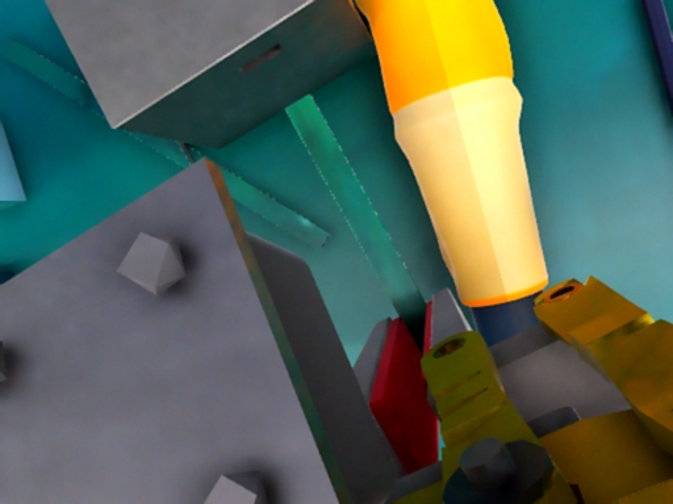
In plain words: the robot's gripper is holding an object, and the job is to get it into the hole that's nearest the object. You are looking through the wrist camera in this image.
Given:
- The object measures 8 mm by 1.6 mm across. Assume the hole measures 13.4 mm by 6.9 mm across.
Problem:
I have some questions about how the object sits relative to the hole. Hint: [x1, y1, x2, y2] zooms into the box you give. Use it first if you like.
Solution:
[170, 0, 360, 190]
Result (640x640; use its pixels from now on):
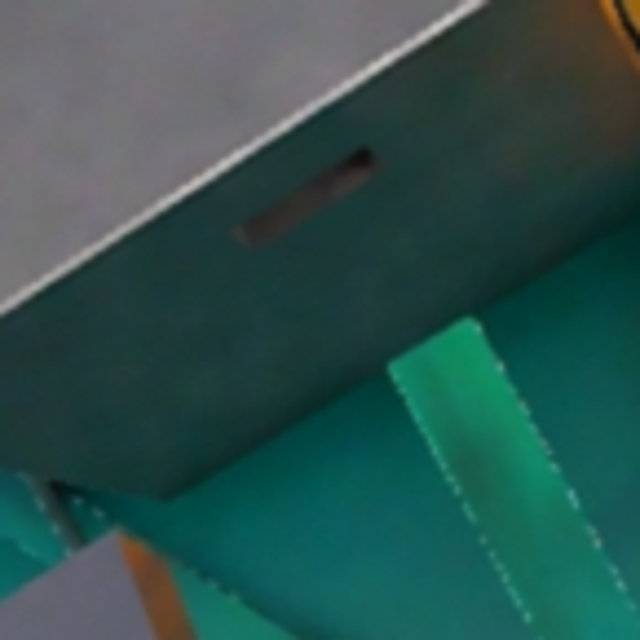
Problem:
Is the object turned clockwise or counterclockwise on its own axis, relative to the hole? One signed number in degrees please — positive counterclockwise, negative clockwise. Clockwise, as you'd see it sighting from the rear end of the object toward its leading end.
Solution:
-4
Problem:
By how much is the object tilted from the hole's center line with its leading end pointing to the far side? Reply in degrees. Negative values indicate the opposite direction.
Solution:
0
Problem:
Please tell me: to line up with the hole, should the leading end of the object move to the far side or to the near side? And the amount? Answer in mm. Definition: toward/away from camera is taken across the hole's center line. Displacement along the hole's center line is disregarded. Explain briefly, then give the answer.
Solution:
Leading end at (430, 340), hole at (308, 199)
Gap along the axis ≈ 15.7 mm
Pushed straight in, it lands at (340, 171)
Its miss has a component of 9.2 px to the near side
Scale that way ≈ 4.34 px/mm
Offset = 9.2 / 4.34 = 2.1 mm
So: 2.1 mm to the far side
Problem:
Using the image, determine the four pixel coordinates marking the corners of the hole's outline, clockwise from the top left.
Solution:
(227, 233), (364, 145), (388, 166), (256, 250)
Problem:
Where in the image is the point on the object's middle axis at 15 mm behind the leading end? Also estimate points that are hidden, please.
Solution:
(519, 502)
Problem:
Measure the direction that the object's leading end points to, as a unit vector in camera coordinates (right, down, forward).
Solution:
[-0.48, -0.88, 0.02]
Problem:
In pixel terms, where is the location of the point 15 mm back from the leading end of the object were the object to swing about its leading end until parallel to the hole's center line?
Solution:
(516, 503)
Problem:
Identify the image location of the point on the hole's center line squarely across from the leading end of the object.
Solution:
(397, 366)
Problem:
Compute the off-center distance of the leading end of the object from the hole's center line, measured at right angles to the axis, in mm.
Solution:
4.0
